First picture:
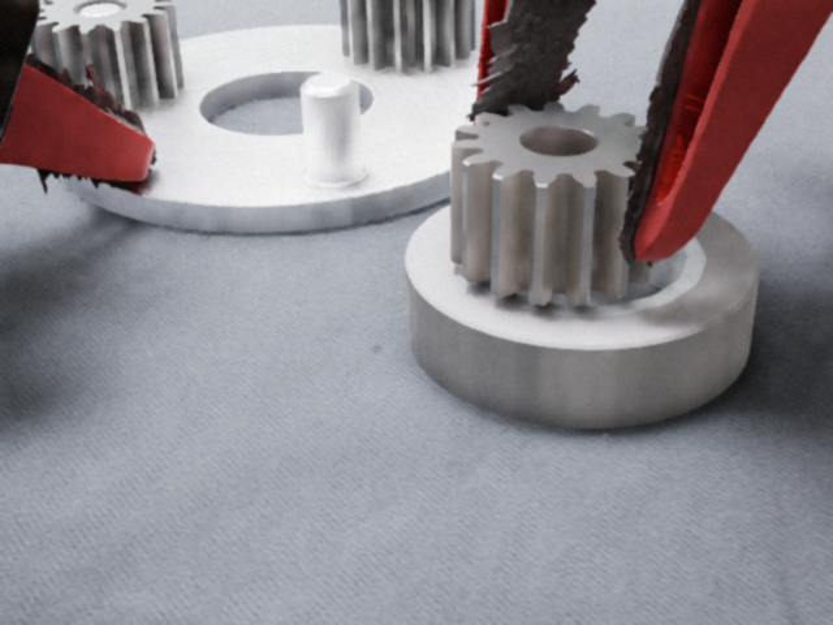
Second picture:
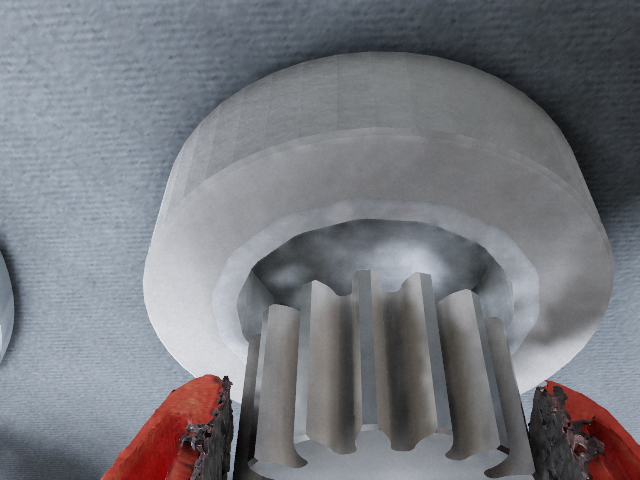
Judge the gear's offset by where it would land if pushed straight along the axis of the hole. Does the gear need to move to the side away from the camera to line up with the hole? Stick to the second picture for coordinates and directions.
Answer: No
